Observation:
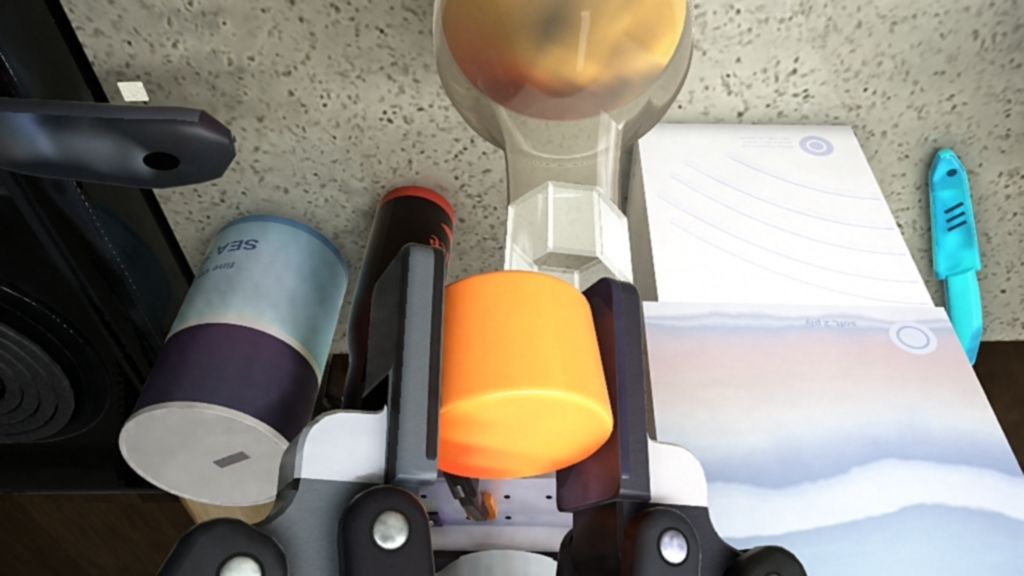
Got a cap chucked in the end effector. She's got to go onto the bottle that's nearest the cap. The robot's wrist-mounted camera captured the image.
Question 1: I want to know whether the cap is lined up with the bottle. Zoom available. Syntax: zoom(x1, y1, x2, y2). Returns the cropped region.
zoom(190, 76, 690, 576)
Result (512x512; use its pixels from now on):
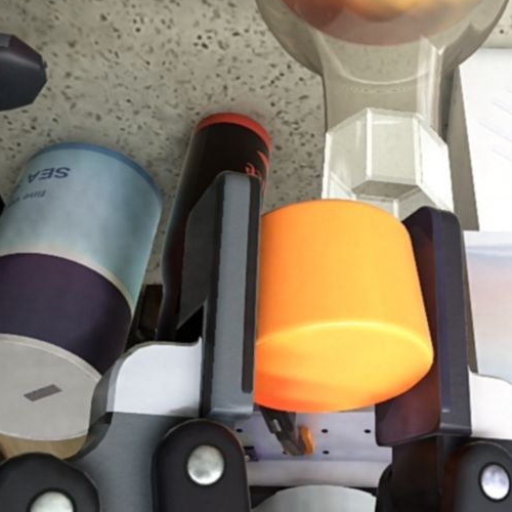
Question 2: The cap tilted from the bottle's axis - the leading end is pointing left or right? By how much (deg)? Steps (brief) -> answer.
Leading end at (319, 250)
20 mm back along its center line: (330, 358)
If it were straight, that would be at (313, 347)
The difference has a component of 17.2 px right
At about 6.53 px/mm, that's 17.2 / 6.53 = 2.6 mm
Its rear end leans asin(2.6 / 20) = 7° that way, so its leading end points left
=> 7° left
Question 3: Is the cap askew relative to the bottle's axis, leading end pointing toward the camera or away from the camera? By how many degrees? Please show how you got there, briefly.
Leading end at (319, 250)
20 mm back along its center line: (330, 358)
If it were straight, that would be at (313, 347)
The difference has a component of 13.2 px away from the camera
At about 3.88 px/mm, that's 13.2 / 3.88 = 3.4 mm
Its rear end leans asin(3.4 / 20) = 10° that way, so its leading end points toward the camera
=> 10° toward
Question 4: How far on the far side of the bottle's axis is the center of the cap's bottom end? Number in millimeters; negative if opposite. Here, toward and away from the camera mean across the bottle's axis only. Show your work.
Leading end at (319, 250), bottle at (383, 225)
Gap along the axis ≈ 11.4 mm
Pushed straight on, it lands at (323, 203)
Its miss has a component of 19.5 px toward the camera
Scale that way ≈ 3.95 px/mm
Offset = 19.5 / 3.95 = 4.9 mm
=> -4.9
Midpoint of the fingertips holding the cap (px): (322, 209)
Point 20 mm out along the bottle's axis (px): (384, 311)
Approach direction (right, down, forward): [0.04, -0.70, 0.71]
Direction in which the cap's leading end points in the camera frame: [-0.09, -0.81, 0.58]
